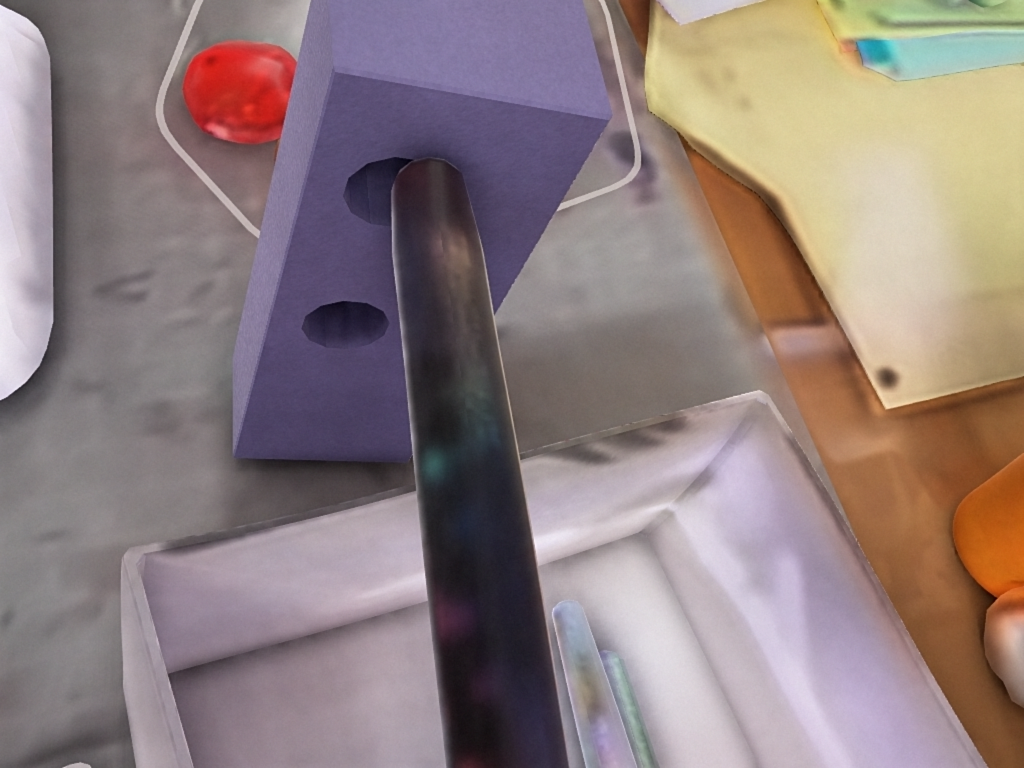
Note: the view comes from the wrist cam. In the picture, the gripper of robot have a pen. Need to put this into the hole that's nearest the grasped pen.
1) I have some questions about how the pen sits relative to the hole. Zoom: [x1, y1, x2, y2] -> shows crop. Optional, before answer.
[140, 0, 600, 460]
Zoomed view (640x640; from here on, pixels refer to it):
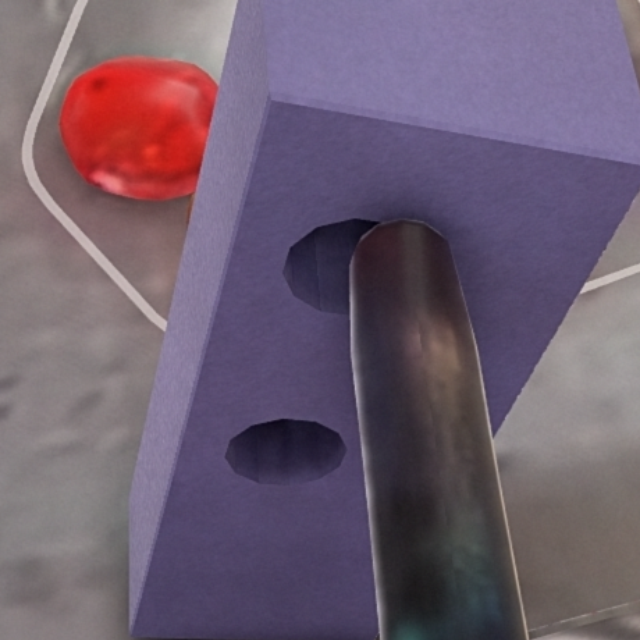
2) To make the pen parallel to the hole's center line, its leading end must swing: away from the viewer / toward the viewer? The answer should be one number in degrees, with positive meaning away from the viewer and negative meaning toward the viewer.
0
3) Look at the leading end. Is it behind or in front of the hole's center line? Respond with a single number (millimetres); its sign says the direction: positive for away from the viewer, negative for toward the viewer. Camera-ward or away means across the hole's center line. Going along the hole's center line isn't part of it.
-4.7
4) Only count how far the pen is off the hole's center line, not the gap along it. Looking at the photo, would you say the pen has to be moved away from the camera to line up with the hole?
Yes
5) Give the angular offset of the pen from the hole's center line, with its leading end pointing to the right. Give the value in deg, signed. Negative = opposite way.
0
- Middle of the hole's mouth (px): (355, 269)
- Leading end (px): (399, 241)
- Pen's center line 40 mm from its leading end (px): (450, 616)
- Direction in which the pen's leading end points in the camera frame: [-0.15, -0.86, 0.49]
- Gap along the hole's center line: 1.2 mm
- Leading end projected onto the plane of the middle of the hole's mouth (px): (398, 231)
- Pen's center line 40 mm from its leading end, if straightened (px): (447, 618)
